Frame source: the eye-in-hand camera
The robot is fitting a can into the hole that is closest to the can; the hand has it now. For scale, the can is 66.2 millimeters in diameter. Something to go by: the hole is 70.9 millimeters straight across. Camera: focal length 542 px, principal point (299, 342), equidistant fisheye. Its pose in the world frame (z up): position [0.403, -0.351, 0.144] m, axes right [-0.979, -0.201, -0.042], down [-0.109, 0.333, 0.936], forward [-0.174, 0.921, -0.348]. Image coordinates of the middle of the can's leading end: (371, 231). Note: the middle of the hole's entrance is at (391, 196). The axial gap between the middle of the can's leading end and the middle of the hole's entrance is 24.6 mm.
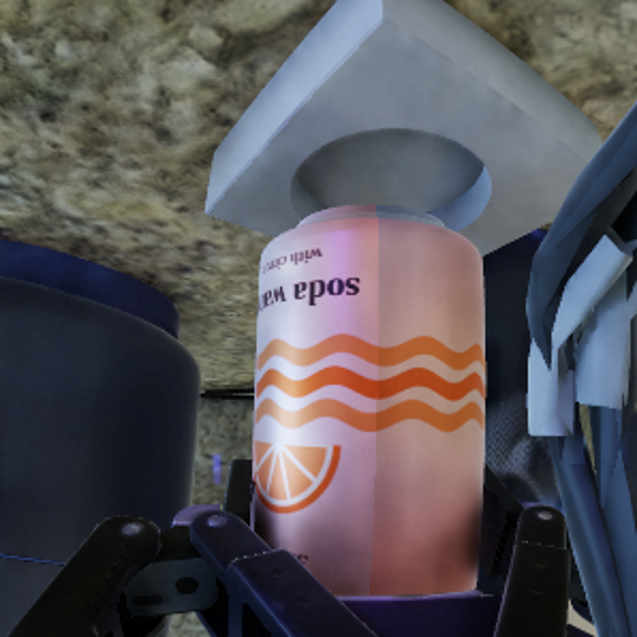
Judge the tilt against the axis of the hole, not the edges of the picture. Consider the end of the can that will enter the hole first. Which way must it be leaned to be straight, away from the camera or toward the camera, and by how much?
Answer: Away from the camera, 13°
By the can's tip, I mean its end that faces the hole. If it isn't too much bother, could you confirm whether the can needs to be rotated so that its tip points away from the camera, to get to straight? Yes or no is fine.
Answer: Yes
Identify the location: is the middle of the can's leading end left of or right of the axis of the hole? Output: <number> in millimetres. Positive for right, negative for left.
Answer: -6.9
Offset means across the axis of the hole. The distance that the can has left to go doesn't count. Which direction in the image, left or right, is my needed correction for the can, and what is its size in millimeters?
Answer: Right, 6.9 mm
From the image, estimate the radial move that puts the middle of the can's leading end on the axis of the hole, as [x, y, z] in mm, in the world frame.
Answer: [-12.1, 12.7, 0.0]
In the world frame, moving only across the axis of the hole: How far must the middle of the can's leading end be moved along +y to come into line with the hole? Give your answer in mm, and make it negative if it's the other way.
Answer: 12.7
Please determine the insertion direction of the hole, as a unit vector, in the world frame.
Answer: [0.00, 0.00, -1.00]
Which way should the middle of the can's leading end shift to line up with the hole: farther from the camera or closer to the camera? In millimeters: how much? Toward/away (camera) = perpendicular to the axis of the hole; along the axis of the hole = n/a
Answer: Farther, 16.1 mm
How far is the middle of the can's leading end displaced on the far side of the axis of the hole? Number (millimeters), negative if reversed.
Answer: -16.1
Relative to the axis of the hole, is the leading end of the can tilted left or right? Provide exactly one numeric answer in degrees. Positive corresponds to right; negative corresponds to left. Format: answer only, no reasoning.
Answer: 1
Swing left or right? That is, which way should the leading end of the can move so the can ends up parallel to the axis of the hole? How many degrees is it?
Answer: Left, 1°
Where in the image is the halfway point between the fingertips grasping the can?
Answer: (358, 482)
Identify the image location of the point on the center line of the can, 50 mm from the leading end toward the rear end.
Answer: (370, 398)
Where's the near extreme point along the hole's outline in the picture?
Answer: (389, 128)
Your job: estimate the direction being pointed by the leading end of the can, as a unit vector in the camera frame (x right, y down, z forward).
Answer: [0.03, -0.99, 0.13]
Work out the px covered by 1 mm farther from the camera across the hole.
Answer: 1.6
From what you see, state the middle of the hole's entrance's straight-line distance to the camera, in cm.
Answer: 19.3 cm
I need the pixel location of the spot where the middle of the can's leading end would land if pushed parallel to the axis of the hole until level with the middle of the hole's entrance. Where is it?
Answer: (369, 169)
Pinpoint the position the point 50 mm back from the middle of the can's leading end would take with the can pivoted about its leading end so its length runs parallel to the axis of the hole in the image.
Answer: (373, 392)
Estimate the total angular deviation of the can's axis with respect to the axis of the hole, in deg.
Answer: 13°
